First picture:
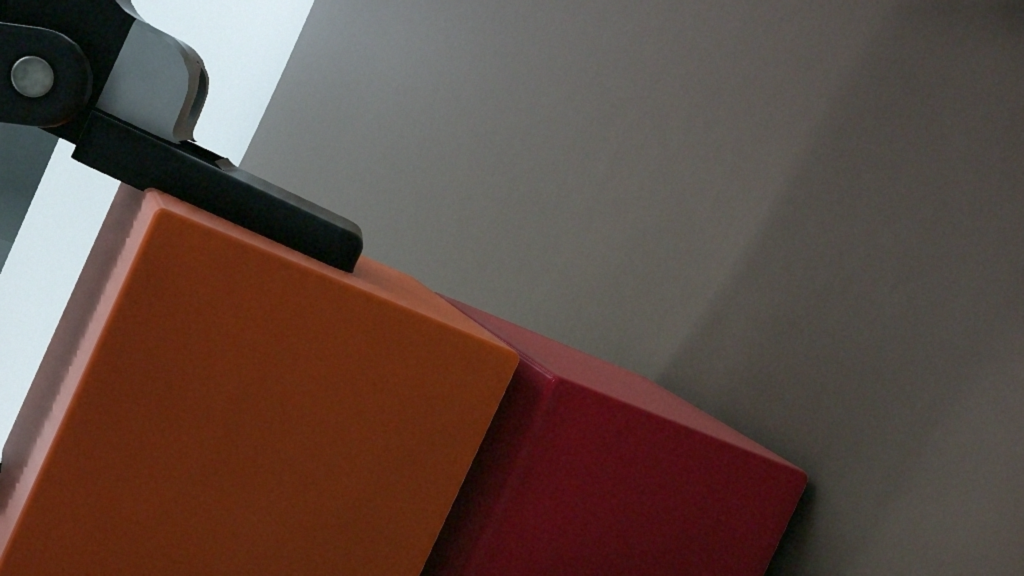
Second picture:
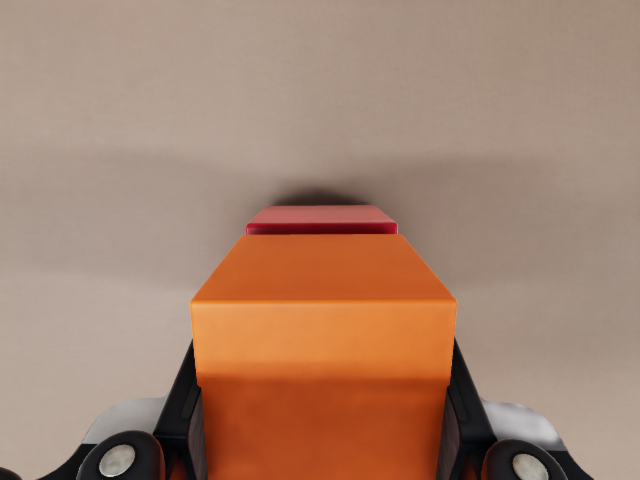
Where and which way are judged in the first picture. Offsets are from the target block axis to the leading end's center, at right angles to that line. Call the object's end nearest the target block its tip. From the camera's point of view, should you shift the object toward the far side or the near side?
The near side
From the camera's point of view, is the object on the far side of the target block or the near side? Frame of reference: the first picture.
The far side
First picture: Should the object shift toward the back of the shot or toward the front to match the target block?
Toward the front
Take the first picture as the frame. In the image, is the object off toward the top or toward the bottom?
Top
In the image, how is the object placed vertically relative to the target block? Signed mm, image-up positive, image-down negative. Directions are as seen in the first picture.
+0.9 mm
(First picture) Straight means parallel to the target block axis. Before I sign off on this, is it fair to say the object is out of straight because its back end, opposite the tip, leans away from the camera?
Yes
